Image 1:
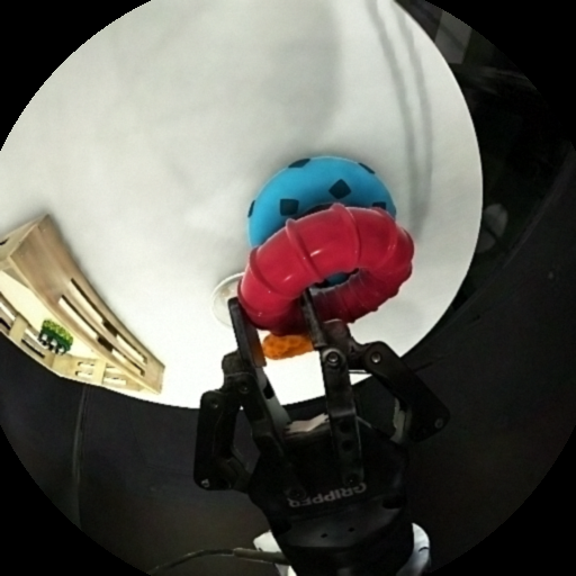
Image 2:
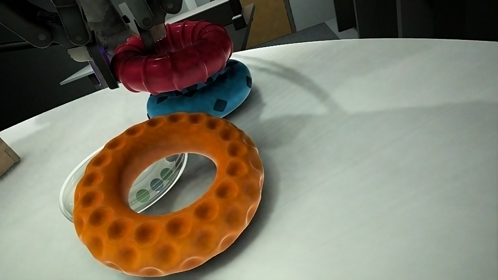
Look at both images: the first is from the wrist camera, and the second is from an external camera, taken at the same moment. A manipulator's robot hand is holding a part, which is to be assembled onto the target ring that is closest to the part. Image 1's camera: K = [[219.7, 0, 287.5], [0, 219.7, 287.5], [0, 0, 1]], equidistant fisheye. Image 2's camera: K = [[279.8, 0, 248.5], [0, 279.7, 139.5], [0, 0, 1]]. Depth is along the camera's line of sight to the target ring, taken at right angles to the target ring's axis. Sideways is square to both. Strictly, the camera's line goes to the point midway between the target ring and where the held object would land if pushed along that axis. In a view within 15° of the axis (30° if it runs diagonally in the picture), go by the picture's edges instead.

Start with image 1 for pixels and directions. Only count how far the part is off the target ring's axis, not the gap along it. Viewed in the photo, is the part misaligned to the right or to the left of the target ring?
Left

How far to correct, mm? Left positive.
-8.3 mm

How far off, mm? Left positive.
8.3 mm

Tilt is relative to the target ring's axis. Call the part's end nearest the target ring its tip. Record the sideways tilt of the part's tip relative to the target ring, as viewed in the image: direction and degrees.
Left, 5°

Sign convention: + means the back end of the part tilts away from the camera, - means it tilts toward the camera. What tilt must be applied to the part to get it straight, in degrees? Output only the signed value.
-11

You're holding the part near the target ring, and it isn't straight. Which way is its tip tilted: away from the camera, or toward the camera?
toward

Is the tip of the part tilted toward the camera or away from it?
toward
